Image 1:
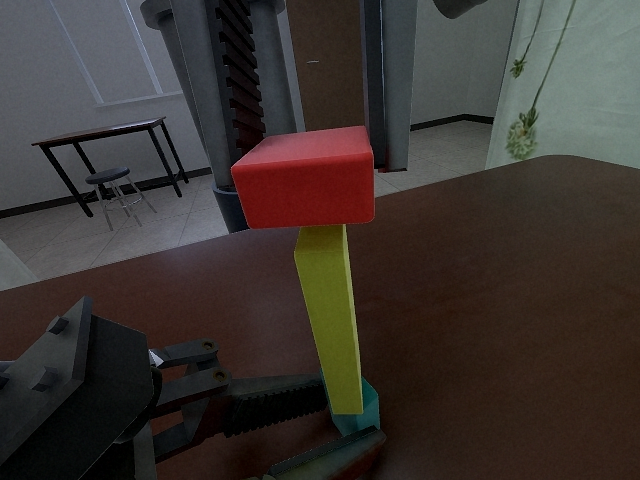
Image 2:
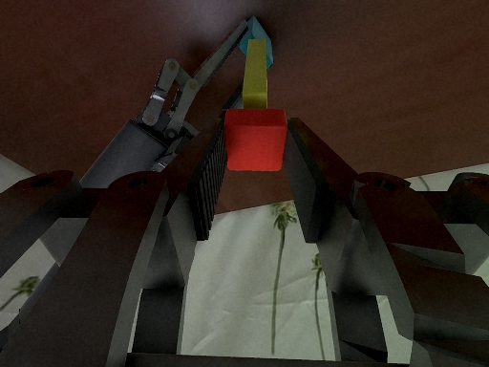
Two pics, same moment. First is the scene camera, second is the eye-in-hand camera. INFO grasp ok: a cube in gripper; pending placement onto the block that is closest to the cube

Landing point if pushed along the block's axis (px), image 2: (255, 123)
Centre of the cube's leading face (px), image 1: (316, 200)
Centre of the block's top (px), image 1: (321, 224)
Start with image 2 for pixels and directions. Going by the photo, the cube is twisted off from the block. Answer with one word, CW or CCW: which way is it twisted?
CW
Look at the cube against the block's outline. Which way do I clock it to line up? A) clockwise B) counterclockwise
B
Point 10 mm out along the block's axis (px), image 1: (316, 193)
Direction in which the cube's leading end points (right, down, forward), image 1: [0.13, 0.83, 0.54]
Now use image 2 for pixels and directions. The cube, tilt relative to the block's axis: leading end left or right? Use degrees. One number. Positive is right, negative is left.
-1
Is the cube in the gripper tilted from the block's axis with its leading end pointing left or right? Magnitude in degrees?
Left, 1 degree
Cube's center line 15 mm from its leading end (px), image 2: (254, 150)
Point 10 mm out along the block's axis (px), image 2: (254, 128)
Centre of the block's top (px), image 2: (254, 117)
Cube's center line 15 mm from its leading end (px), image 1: (307, 143)
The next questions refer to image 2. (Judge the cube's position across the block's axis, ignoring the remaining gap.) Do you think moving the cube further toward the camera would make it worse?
No
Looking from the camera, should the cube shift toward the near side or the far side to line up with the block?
Near side
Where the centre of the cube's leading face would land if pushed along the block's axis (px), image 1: (320, 229)
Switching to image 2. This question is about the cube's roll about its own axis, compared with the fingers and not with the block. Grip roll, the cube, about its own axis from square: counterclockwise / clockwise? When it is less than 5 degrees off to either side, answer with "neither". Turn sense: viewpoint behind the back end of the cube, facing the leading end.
neither
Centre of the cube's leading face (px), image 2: (254, 132)
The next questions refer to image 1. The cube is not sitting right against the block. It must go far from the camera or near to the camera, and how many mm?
Far from the camera, by 3 mm.
